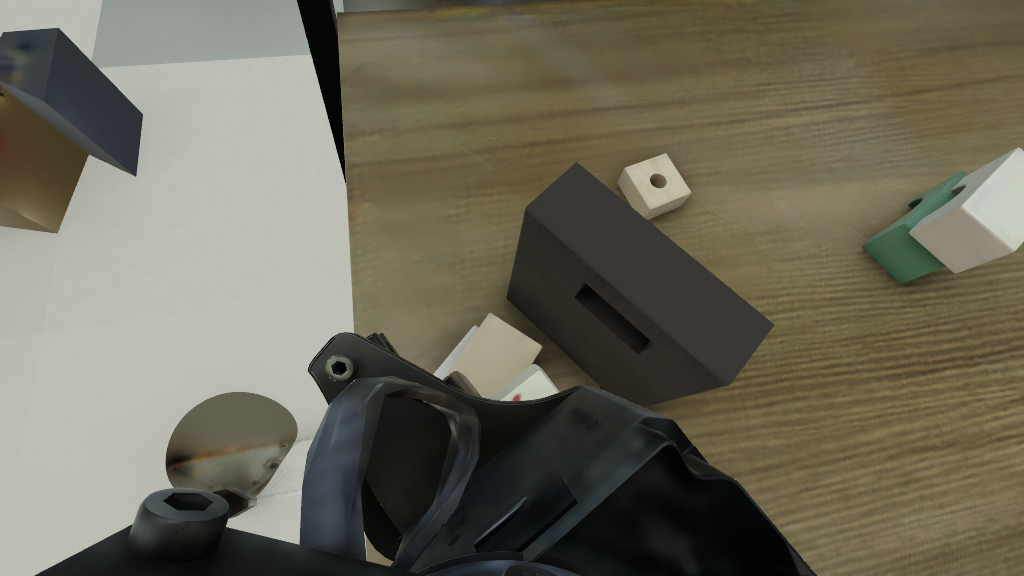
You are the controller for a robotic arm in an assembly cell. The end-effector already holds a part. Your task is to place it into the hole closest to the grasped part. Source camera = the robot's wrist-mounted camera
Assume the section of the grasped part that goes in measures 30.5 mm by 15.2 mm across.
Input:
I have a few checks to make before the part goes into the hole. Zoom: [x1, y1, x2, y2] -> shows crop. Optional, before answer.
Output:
[450, 250, 700, 500]
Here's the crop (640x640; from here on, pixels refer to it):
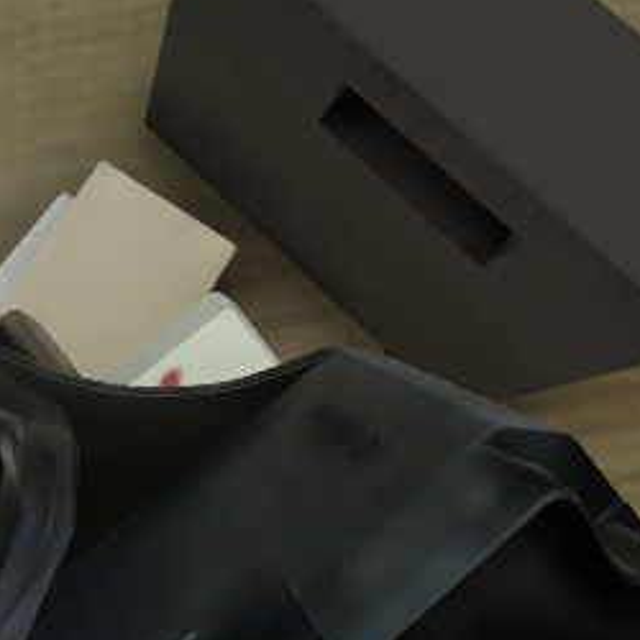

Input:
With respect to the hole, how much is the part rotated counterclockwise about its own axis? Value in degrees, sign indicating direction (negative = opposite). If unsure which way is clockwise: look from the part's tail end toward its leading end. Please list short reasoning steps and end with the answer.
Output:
Across its leading end, its midline runs from [222, 291] to [369, 469]
Matched to the hole, that would run from [221, 291] to [373, 473]
So it's rolled about 11° clockwise
So: -11

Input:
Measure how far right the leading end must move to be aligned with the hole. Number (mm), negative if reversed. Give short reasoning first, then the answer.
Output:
Leading end at [295, 380], hole at [414, 177]
Gap along the axis ≈ 34.4 mm
Pushed straight in, it lands at [458, 196]
Its miss has a component of 45.2 px right
Scale that way ≈ 7.33 px/mm
Offset = 45.2 / 7.33 = 6.2 mm
So: -6.2

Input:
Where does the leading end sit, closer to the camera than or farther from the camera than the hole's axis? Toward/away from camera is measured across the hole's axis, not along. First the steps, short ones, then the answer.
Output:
Leading end at [295, 380], hole at [414, 177]
Gap along the axis ≈ 34.4 mm
Pushed straight in, it lands at [458, 196]
Its miss has a component of 13.9 px closer to the camera
Scale that way ≈ 2.92 px/mm
Offset = 13.9 / 2.92 = 4.8 mm
So: Closer

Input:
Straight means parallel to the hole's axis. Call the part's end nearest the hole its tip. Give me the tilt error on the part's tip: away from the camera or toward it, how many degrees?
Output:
Toward the camera, 11°

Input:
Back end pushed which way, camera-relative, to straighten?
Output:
Toward the camera.
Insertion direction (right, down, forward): [0.69, -0.66, 0.30]
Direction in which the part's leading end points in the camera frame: [0.77, -0.63, 0.10]
